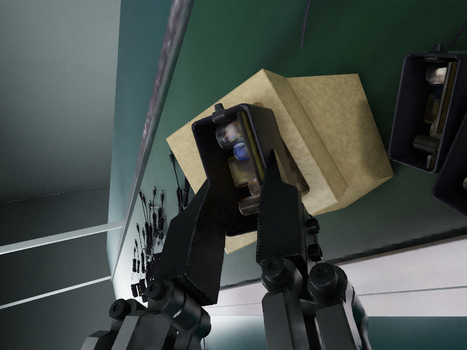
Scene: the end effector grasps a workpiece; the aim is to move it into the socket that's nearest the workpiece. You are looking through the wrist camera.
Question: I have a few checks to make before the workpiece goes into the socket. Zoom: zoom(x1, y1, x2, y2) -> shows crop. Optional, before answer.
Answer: zoom(130, 60, 350, 280)
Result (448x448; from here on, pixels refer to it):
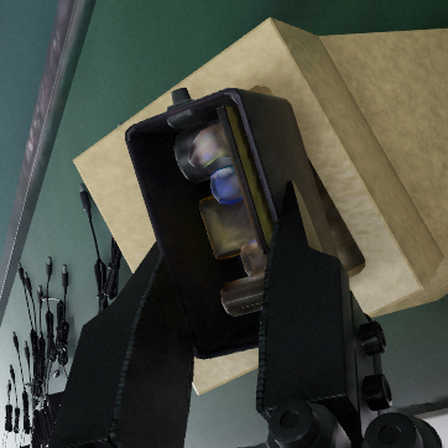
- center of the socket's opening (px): (268, 201)
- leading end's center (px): (270, 209)
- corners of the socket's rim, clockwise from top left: (175, 140), (264, 79), (370, 267), (272, 316)
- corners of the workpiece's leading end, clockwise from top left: (193, 131), (290, 95), (351, 292), (252, 317)
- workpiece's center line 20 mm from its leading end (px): (245, 218)
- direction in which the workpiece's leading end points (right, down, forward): [0.35, -0.12, 0.93]
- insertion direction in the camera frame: [0.41, -0.15, 0.90]
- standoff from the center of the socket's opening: 1.3 mm
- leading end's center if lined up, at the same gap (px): (266, 201)
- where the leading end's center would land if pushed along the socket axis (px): (272, 209)
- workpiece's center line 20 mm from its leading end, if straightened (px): (240, 220)
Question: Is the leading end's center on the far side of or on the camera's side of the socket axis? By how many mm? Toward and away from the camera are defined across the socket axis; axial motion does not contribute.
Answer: 0.3 mm to the camera's side
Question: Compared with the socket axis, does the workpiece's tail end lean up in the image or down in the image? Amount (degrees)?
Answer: 0°
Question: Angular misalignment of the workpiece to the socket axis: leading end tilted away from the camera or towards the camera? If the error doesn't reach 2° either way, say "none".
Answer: away
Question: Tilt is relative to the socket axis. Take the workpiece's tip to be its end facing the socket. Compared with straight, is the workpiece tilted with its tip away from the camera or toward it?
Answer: It's tilted with its tip away from the camera.
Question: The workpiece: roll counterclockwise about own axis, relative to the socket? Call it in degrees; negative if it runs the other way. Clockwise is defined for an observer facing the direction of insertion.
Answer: -12
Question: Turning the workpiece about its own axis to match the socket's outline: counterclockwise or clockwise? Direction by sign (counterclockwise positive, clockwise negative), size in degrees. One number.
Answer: +12
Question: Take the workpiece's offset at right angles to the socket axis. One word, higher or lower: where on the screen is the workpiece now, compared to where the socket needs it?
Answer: lower
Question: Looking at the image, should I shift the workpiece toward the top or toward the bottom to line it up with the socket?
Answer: Shift it toward the top of the image.
